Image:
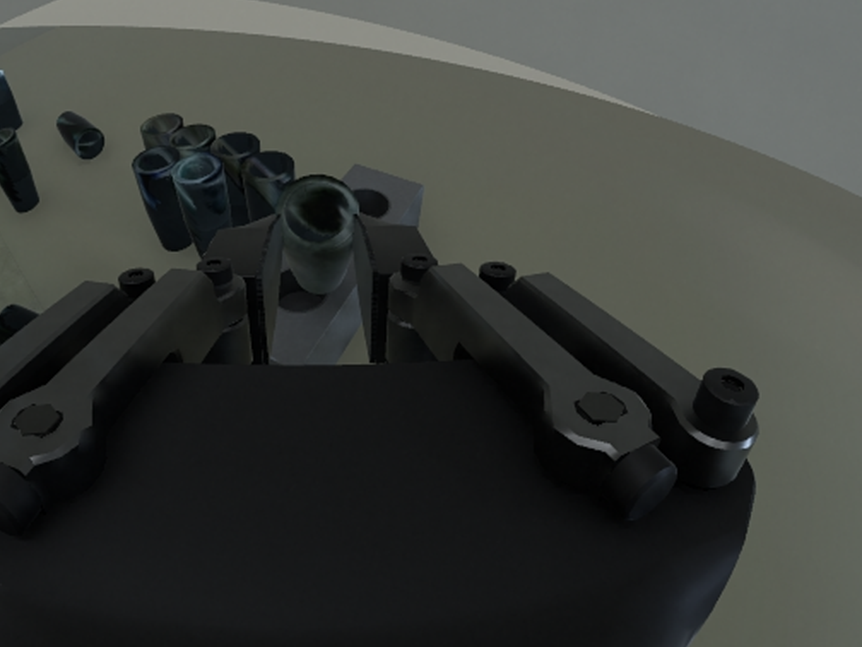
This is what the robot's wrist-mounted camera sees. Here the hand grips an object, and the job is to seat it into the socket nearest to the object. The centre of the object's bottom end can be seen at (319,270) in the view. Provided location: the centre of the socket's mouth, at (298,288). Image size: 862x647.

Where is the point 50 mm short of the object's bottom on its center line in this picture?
(317,214)

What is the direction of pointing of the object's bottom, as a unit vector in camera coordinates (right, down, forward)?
[-0.04, 0.39, 0.92]

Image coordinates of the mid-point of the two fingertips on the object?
(317,221)

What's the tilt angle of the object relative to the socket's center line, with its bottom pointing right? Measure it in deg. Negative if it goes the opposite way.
1

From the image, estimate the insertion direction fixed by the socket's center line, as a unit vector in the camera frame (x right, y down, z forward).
[-0.02, 0.73, 0.68]

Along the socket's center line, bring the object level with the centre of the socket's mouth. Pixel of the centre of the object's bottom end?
(320,283)

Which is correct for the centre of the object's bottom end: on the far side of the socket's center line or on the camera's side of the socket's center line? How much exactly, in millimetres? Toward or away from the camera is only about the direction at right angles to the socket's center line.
Far side, 2.3 mm

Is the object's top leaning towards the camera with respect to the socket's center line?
Yes

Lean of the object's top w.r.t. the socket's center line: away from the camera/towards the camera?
Towards

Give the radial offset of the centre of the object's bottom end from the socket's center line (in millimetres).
8.7 mm
